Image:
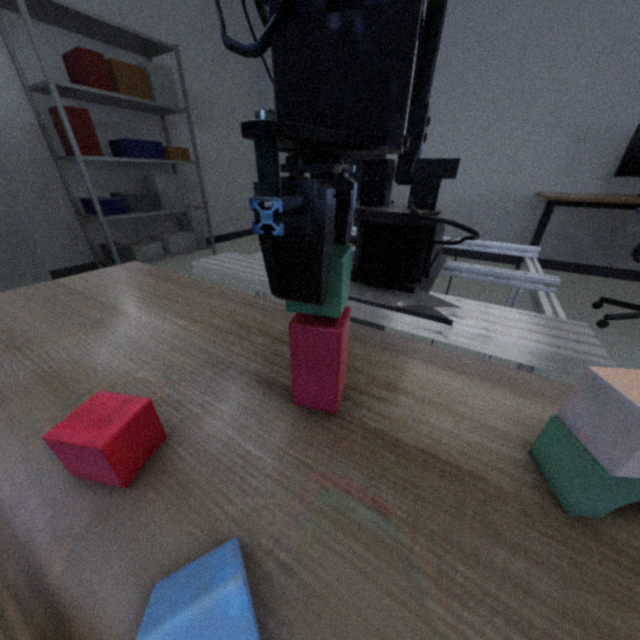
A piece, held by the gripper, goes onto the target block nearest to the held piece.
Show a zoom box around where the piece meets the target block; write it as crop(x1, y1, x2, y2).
crop(250, 260, 360, 370)
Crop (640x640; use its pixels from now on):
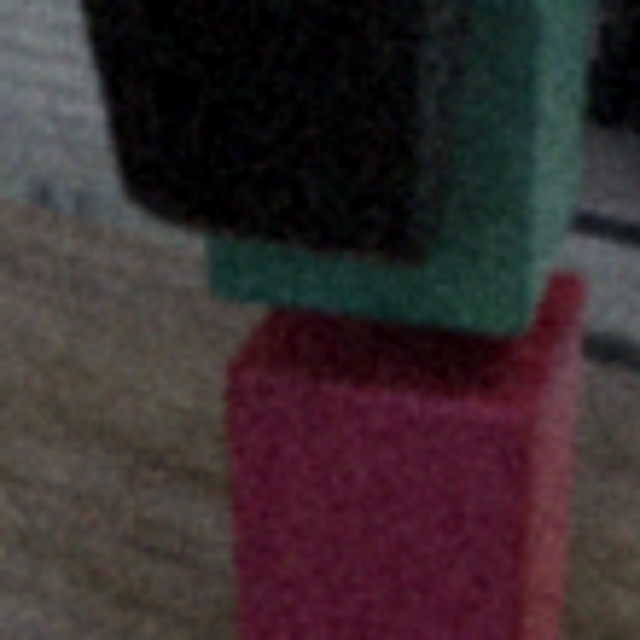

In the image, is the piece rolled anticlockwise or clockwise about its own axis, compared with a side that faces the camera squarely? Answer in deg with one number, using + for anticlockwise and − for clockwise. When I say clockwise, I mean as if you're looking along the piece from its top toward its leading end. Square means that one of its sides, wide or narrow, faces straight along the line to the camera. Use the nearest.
-14

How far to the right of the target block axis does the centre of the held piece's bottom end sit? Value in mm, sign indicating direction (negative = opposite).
-1

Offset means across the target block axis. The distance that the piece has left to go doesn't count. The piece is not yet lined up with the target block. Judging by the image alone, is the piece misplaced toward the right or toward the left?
Toward the left

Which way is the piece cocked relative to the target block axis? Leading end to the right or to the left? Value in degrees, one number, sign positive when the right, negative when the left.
0
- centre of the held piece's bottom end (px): (403, 251)
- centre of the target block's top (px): (415, 314)
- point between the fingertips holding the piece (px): (374, 154)
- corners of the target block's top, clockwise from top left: (318, 235), (589, 269), (537, 413), (218, 366)
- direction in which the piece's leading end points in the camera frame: [-0.01, 0.87, 0.50]
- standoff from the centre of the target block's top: 6 mm
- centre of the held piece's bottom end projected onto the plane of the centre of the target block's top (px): (403, 303)
